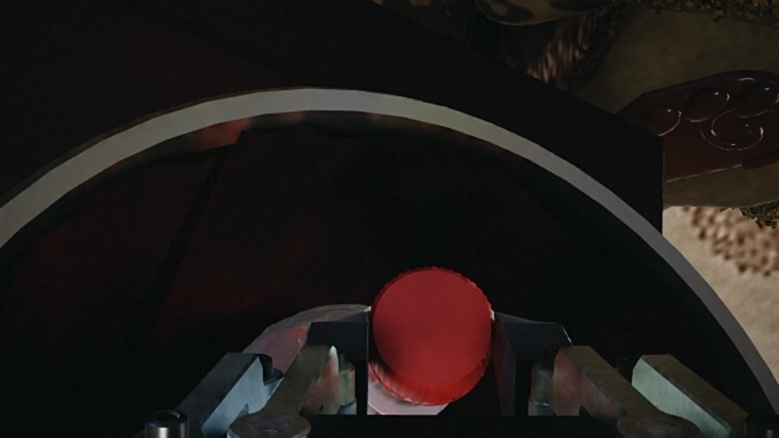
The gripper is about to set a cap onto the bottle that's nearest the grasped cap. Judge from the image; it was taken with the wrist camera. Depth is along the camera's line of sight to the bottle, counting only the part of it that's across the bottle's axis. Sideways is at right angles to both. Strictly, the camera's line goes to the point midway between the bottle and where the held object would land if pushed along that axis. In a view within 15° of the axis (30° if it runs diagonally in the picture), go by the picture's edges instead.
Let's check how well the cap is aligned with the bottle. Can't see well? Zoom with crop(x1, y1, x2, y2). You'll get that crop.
crop(290, 218, 510, 438)
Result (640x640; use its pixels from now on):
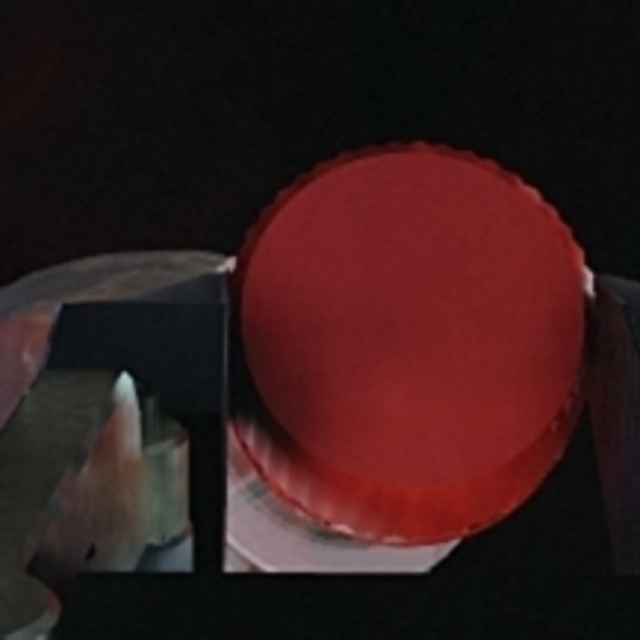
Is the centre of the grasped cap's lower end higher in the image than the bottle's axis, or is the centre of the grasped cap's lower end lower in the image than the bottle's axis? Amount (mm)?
0.3 mm lower
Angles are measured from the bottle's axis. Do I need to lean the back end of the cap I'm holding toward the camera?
No.
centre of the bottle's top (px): (335, 407)
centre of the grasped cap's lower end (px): (400, 368)
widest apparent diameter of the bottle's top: 369 px
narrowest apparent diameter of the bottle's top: 310 px
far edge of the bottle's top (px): (460, 324)
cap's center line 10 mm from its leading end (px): (407, 339)
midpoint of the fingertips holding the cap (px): (398, 306)
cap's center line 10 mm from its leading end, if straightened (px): (456, 331)
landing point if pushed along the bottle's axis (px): (336, 410)
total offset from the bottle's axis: 0.3 mm
